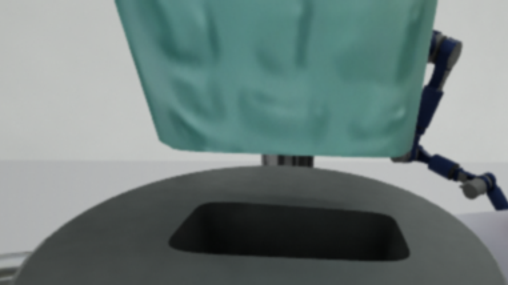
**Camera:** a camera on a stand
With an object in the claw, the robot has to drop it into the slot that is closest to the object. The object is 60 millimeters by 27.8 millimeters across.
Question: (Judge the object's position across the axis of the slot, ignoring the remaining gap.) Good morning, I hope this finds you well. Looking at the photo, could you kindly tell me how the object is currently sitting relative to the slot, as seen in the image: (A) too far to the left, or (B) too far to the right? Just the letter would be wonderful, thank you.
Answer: A
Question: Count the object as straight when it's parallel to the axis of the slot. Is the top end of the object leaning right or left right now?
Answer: Left
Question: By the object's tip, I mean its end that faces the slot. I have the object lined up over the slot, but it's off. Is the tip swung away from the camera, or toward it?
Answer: Away from the camera.
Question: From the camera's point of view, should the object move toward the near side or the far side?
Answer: Toward the near side.
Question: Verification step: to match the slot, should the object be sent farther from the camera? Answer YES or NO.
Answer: NO
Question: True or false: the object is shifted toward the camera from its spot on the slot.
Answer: False
